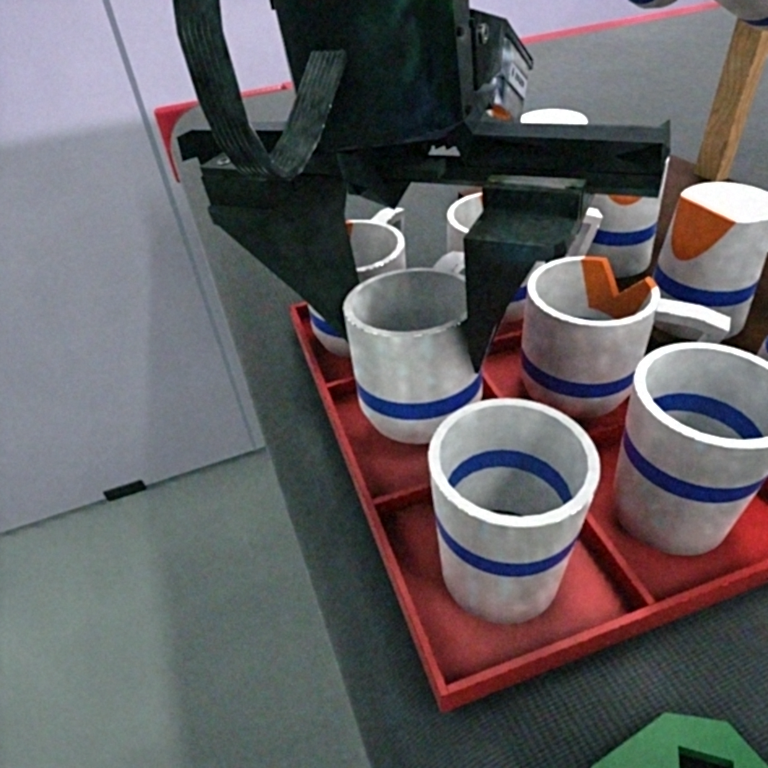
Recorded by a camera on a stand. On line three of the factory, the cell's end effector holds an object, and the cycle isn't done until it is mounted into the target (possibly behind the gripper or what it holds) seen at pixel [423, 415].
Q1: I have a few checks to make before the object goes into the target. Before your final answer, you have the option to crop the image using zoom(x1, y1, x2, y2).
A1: zoom(280, 240, 620, 580)
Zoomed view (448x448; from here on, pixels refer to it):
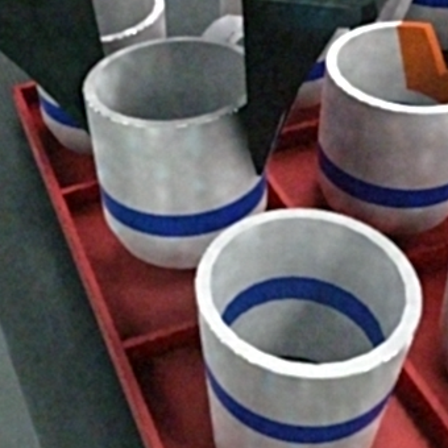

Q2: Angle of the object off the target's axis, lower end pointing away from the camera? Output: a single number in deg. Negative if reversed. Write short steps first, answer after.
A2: Lower end at (186, 221)
50 mm back along its center line: (175, 99)
If it were straight, that would be at (181, 106)
The difference has a component of 7.7 px away from the camera
At about 1.87 px/mm, that's 7.7 / 1.87 = 4.1 mm
Its rear end leans asin(4.1 / 50) = 5° that way, so its lower end points towards the camera
Answer: -5

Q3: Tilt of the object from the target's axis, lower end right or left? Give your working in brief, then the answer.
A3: Lower end at (186, 221)
50 mm back along its center line: (175, 99)
If it were straight, that would be at (181, 106)
The difference has a component of 5.8 px left
At about 3.2 px/mm, that's 5.8 / 3.2 = 1.8 mm
Its rear end leans asin(1.8 / 50) = 2° that way, so its lower end points right
Answer: right

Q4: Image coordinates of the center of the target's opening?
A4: (188, 230)

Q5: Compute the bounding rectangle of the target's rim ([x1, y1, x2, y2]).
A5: [61, 143, 335, 342]

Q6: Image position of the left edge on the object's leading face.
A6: (117, 226)

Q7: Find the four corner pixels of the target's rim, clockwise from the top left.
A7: (61, 193), (241, 143), (335, 273), (120, 342)

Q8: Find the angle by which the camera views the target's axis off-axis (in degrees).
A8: 45°

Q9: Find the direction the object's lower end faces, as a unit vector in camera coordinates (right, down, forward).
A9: [0.11, 0.79, 0.60]

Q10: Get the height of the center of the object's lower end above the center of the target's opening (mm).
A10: 5.4 mm

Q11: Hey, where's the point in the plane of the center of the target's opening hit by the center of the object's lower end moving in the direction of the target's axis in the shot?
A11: (187, 232)
